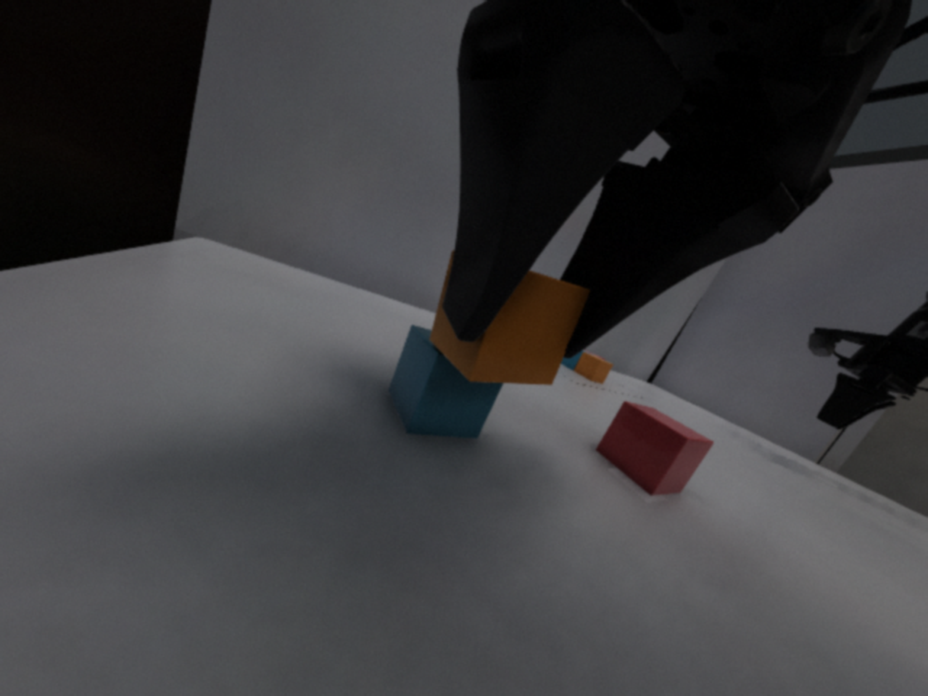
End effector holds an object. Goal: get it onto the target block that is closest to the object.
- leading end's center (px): (487, 361)
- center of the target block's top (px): (458, 346)
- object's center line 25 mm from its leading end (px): (505, 305)
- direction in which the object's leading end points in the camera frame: [-0.27, 0.92, 0.28]
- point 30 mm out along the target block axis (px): (481, 290)
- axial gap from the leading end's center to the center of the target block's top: 3.6 mm
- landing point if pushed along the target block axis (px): (484, 369)
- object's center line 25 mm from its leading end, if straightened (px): (511, 307)
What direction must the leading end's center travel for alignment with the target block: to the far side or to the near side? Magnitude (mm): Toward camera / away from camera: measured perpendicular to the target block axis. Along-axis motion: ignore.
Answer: Can't tell exactly from this view: somewhere between 18.0 mm to the far side and 33.0 mm to the far side. A closer look or another angle would help.
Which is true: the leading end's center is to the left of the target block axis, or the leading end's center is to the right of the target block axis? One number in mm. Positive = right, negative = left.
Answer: 15.0
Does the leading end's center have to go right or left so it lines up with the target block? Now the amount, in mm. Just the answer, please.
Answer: left, 15.0 mm
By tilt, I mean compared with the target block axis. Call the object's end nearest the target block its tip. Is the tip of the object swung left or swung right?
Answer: It's swung right.
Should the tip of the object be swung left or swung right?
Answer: It should be swung left.
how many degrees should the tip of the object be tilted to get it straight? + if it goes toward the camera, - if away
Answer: +5°
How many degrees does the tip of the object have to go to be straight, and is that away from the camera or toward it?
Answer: 5°, toward the camera
